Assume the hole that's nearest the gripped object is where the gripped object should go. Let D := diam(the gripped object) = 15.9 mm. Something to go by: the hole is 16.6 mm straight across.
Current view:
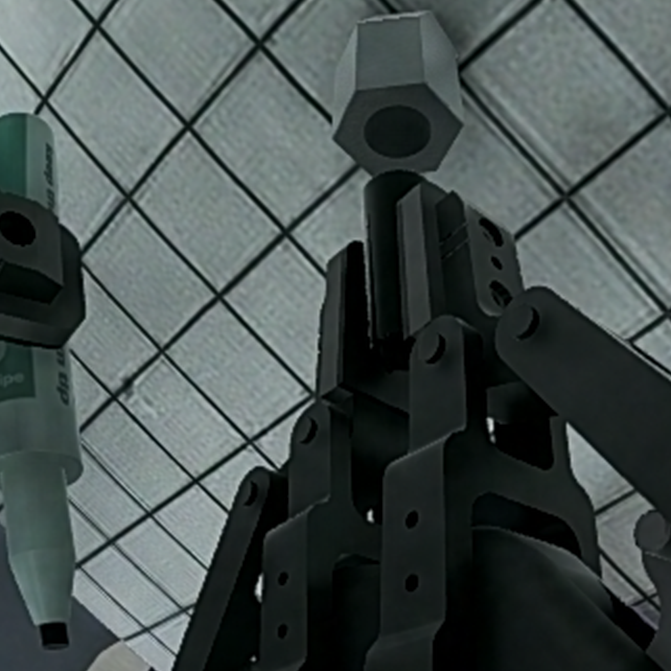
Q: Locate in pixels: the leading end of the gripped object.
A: [397, 195]

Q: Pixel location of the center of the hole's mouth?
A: [397, 132]

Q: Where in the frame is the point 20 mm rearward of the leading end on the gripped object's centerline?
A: [402, 264]

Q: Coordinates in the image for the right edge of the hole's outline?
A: [431, 131]

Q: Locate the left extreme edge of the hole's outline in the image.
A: [363, 133]

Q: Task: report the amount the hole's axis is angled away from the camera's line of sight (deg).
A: 39

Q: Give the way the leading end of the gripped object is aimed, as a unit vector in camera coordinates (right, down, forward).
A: [-0.04, -0.69, 0.72]

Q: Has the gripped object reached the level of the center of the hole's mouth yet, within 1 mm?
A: No

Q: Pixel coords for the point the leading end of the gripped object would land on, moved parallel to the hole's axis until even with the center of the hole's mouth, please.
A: [395, 125]

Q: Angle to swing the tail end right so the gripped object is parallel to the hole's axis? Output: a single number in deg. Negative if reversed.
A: -1

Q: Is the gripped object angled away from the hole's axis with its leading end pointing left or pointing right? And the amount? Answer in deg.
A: 1° left

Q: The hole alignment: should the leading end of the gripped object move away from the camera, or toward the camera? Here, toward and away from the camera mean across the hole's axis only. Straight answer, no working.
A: Away

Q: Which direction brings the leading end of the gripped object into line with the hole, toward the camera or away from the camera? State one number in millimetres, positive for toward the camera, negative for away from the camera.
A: -2.3

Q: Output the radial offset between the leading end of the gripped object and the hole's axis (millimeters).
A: 2.4
